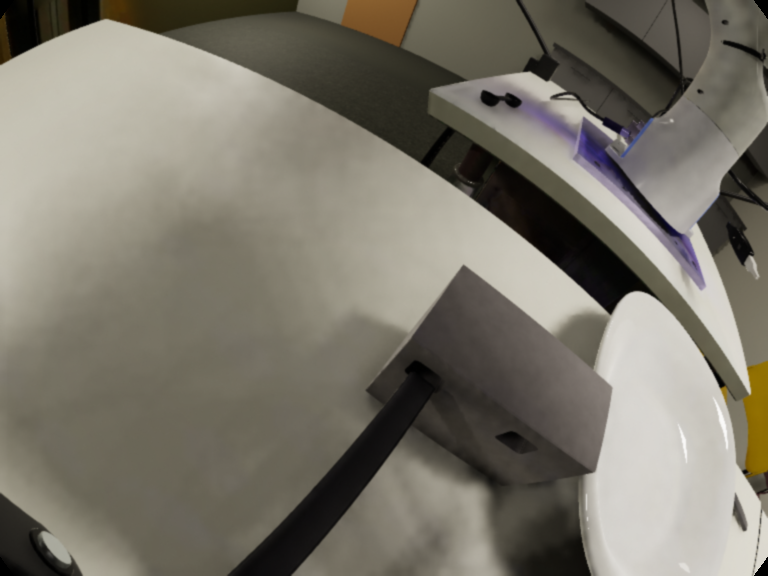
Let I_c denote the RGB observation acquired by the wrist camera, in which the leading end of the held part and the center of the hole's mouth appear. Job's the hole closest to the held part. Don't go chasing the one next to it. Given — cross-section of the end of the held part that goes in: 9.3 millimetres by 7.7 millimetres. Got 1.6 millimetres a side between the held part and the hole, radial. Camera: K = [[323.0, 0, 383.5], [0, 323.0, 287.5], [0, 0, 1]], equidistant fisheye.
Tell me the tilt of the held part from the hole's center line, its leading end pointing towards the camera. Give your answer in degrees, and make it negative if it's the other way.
2
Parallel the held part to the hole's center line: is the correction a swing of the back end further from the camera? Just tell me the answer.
No
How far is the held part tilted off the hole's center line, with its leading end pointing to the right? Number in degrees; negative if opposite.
2
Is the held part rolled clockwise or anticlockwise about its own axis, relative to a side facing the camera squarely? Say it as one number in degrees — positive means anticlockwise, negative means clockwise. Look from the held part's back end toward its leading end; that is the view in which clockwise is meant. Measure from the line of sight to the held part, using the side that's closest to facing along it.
-2
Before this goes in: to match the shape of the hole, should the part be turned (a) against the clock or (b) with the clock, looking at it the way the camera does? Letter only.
b
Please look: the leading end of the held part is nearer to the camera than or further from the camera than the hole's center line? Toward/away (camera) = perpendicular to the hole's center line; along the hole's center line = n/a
Nearer
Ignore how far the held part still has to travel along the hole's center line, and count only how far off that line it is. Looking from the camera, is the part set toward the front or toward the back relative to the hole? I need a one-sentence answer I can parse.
It is set toward the front.
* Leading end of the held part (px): (421, 382)
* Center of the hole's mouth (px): (425, 377)
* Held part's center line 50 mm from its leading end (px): (307, 523)
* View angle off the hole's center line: 61 degrees
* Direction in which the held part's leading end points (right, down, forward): [0.58, -0.58, 0.57]
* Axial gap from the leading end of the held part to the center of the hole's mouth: 3.3 mm
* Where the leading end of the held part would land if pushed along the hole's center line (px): (426, 374)
